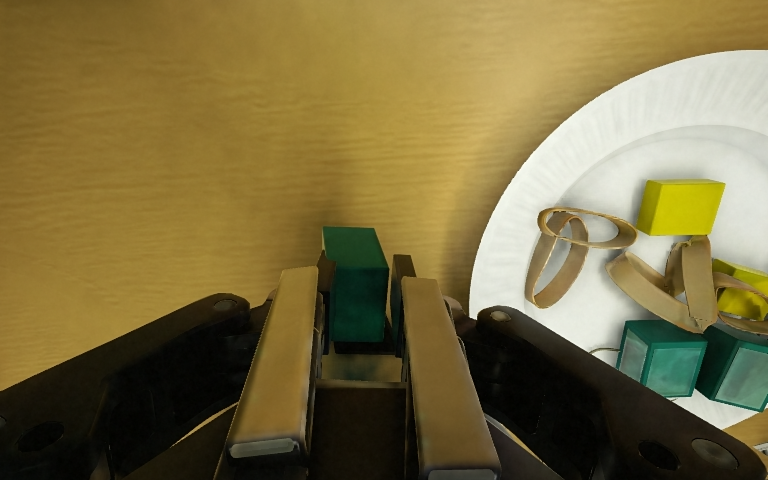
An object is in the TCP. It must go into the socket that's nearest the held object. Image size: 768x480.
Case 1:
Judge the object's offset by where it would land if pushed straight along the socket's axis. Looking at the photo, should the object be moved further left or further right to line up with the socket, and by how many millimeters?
Further right, 5 mm
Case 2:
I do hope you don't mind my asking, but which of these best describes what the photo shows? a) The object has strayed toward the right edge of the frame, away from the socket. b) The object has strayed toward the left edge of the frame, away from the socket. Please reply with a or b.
b
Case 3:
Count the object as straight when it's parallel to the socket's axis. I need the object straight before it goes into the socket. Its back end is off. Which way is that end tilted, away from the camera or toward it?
Toward the camera.
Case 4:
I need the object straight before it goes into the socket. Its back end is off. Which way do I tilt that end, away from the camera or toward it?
Away from the camera.
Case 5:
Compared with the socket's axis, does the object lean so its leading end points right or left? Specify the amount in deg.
1° right
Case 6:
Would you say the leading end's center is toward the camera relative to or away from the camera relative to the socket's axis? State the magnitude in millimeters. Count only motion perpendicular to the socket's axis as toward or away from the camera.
1 mm away
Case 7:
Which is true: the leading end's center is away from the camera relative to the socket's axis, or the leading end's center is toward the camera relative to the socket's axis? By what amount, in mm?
1 mm away
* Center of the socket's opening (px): [361, 328]
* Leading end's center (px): [350, 316]
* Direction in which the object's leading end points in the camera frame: [-0.04, 0.87, 0.49]
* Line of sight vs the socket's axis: 57°
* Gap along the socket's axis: 5 mm
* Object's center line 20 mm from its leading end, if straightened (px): [351, 273]
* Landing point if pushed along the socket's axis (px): [350, 327]
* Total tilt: 10°
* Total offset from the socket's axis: 5 mm
